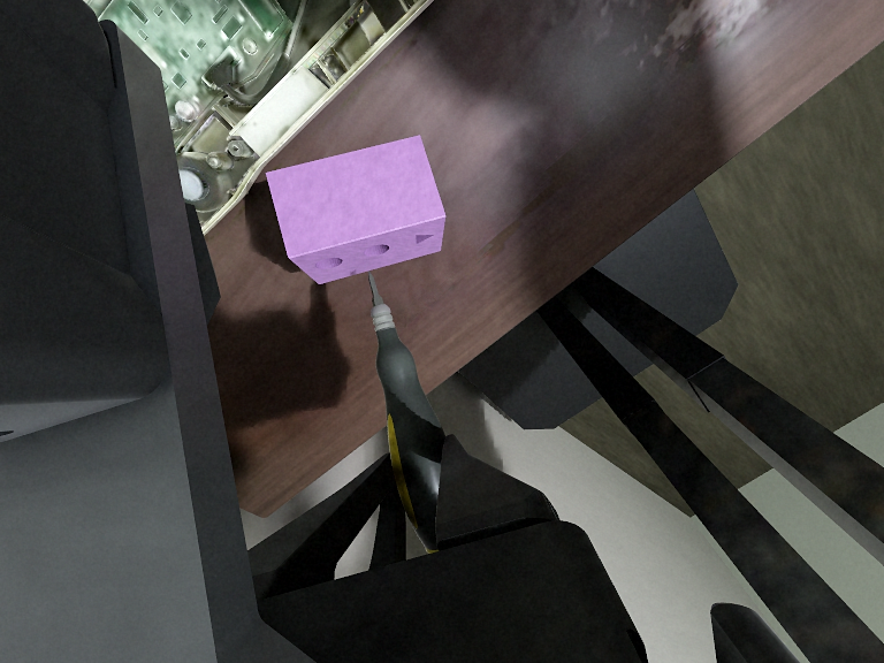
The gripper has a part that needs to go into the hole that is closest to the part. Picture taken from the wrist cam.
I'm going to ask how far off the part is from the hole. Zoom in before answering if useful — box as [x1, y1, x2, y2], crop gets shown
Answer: [320, 240, 450, 370]
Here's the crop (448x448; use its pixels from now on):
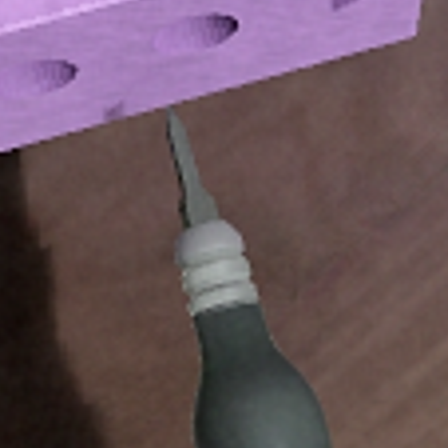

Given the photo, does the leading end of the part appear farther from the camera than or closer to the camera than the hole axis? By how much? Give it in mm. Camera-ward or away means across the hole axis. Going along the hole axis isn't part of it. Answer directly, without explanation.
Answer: 2.4 mm farther

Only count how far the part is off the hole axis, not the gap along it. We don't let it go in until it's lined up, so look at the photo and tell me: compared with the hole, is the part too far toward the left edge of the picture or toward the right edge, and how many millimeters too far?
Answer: Toward the left edge, 5.0 mm

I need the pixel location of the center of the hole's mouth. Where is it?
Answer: x=193, y=35

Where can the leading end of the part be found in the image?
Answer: x=168, y=106

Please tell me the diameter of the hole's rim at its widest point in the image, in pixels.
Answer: 93

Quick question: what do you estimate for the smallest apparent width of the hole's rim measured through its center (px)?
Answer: 35

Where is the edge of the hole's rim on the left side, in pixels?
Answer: x=148, y=46

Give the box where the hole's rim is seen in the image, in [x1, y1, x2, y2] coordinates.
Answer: [148, 13, 238, 55]

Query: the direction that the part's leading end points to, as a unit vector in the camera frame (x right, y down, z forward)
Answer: [-0.29, -0.95, 0.11]

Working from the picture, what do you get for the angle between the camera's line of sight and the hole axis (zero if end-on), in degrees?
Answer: 69

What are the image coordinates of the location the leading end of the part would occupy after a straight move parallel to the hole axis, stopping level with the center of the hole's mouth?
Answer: x=153, y=53

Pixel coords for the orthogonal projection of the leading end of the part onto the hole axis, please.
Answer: x=209, y=88
